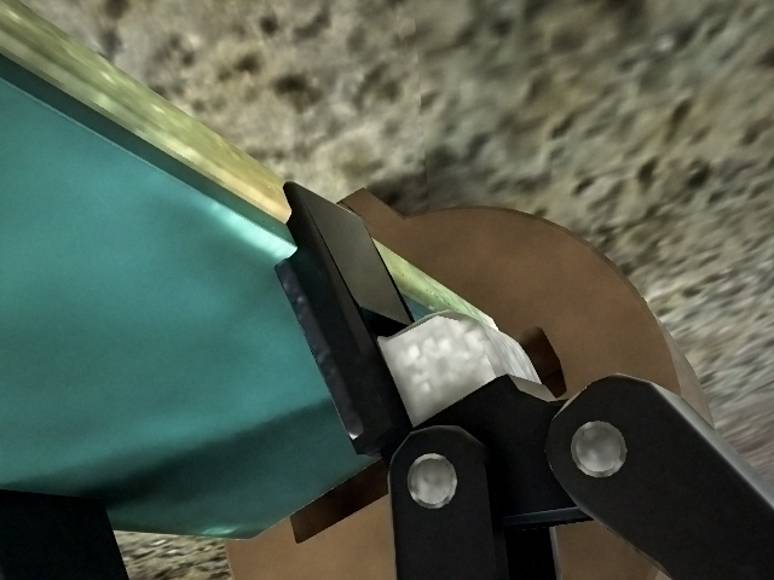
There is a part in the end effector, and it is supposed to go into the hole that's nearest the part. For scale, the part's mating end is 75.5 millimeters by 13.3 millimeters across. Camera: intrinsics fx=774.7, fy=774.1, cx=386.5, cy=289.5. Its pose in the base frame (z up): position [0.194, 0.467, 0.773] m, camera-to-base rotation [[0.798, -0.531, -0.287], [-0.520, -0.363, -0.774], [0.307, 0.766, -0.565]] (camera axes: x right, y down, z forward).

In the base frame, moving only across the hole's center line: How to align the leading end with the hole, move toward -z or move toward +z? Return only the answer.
-z

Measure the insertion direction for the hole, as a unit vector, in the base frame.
[0.00, -1.00, 0.00]

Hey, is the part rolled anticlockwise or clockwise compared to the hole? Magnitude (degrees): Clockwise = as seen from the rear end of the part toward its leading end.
Anticlockwise, 1°

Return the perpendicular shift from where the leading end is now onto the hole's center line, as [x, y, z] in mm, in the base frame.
[0.4, 0.0, -5.0]

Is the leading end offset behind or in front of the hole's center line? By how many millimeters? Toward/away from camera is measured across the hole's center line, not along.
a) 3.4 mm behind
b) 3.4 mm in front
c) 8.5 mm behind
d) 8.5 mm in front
b

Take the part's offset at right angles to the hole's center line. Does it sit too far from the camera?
No.

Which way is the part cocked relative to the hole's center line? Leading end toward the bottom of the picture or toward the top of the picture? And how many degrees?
Up, 3°

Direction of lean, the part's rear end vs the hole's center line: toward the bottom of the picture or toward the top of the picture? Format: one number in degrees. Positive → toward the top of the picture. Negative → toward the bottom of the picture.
-3

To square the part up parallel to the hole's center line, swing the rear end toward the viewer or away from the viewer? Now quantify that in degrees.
Away, 1°

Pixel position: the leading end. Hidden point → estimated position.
[367, 435]

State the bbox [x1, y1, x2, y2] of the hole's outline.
[281, 326, 565, 542]

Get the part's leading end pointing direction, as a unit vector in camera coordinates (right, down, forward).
[0.53, 0.30, 0.79]

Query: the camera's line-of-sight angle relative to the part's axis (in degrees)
35°

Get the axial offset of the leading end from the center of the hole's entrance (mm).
23.1 mm

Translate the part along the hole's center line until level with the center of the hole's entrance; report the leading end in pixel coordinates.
[419, 456]
